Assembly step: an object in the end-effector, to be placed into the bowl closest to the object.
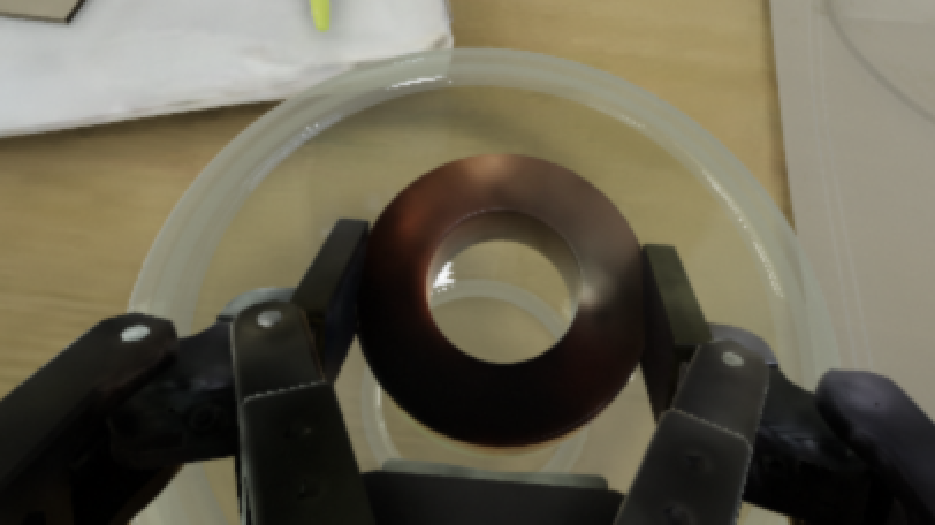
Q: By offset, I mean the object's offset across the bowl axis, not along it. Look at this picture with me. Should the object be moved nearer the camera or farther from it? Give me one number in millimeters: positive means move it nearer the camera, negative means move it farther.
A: -6 mm

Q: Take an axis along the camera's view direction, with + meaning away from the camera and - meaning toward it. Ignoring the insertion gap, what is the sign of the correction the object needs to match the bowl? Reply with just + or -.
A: +

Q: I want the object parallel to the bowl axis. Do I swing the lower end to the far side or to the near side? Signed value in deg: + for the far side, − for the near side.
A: -6.2

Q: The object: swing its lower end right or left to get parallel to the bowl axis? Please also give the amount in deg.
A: 1.5 degrees left

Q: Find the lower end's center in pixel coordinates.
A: (500, 308)

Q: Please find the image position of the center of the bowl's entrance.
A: (496, 293)

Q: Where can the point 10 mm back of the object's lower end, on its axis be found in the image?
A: (502, 294)

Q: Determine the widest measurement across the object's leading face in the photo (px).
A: 274

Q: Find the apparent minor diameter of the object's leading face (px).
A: 271

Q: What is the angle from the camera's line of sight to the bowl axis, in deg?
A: 24.7

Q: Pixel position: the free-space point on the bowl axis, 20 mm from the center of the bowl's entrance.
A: (504, 257)

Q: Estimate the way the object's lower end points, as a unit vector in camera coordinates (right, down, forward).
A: [-0.06, 0.55, 0.83]

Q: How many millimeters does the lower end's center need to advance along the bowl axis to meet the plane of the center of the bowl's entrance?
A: 6 mm

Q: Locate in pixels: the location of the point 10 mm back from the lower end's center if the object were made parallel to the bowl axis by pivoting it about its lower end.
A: (504, 290)

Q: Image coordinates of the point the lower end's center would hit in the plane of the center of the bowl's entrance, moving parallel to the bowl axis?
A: (498, 317)

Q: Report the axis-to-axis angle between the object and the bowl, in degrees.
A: 6.4

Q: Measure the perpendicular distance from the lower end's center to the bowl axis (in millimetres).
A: 6
